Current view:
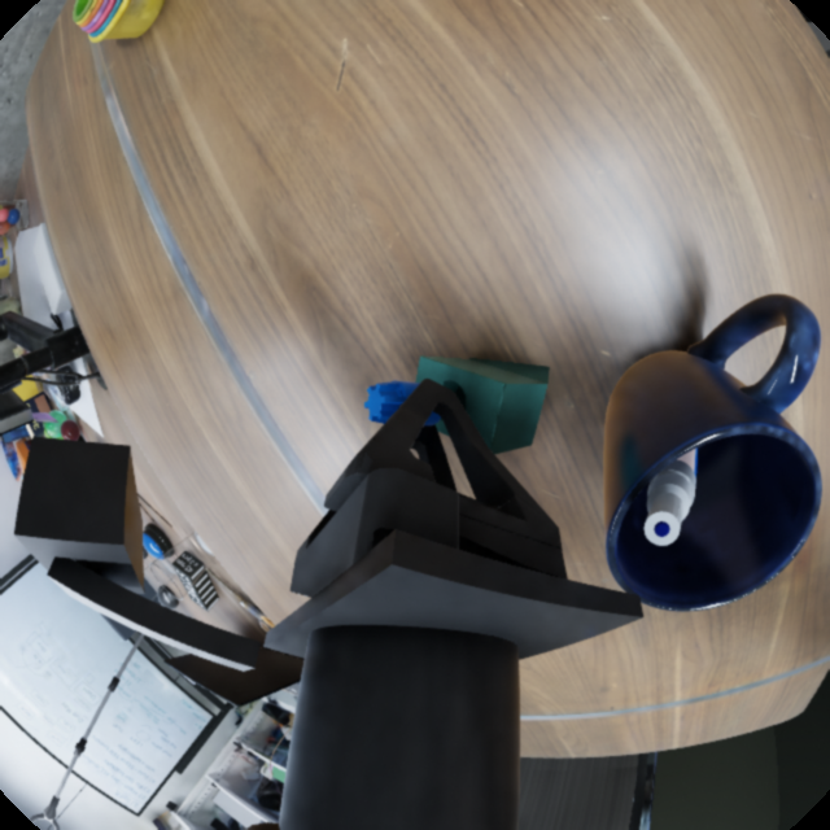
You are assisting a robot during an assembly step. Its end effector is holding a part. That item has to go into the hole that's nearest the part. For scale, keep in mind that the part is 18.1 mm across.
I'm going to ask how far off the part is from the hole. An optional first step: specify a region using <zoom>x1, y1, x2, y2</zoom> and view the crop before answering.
<zoom>310, 330, 470, 490</zoom>
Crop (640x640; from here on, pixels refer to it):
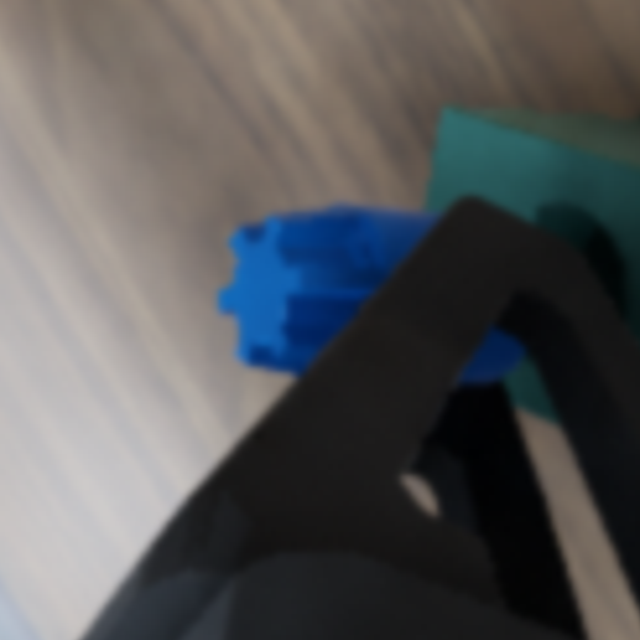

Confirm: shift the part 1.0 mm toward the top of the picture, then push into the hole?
No. Tilt the part's rear end 5 degrees toward the bottom of the picture and 5 degrees nearer to the camera, pivoting on its leading end. Then make that move, and push it straight in.

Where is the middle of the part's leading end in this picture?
x=485, y=300

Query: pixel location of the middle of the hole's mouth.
x=558, y=287

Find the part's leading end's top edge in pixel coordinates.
x=485, y=218

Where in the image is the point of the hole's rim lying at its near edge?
x=625, y=284

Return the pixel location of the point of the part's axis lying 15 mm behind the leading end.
x=372, y=295

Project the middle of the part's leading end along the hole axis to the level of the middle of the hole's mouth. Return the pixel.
x=561, y=296
